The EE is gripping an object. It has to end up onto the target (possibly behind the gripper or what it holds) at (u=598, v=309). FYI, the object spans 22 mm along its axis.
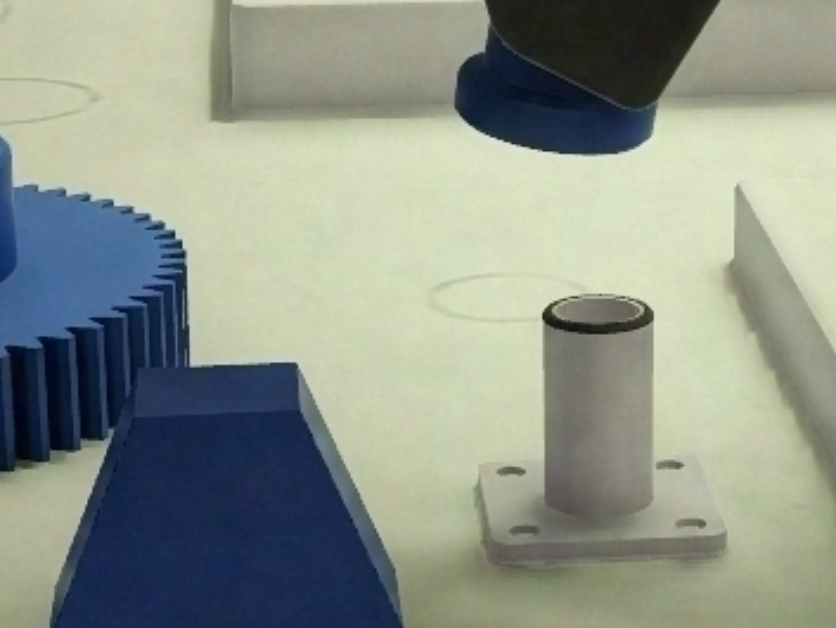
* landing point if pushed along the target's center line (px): (554, 317)
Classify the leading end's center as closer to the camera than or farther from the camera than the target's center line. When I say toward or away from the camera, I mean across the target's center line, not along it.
closer
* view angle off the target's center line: 72.4°
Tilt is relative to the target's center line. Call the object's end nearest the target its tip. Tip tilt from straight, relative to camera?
3.8° away from the camera.
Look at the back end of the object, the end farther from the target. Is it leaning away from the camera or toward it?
Toward it
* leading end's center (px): (552, 123)
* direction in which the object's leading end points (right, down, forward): [-0.15, 0.93, 0.34]
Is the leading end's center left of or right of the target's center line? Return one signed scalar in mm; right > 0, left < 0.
-3
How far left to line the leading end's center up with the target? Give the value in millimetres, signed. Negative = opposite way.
-3
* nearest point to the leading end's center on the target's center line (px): (597, 116)
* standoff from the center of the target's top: 15 mm
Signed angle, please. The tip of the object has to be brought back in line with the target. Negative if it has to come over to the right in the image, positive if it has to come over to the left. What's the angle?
-9.0°
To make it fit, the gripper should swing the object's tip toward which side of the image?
Right
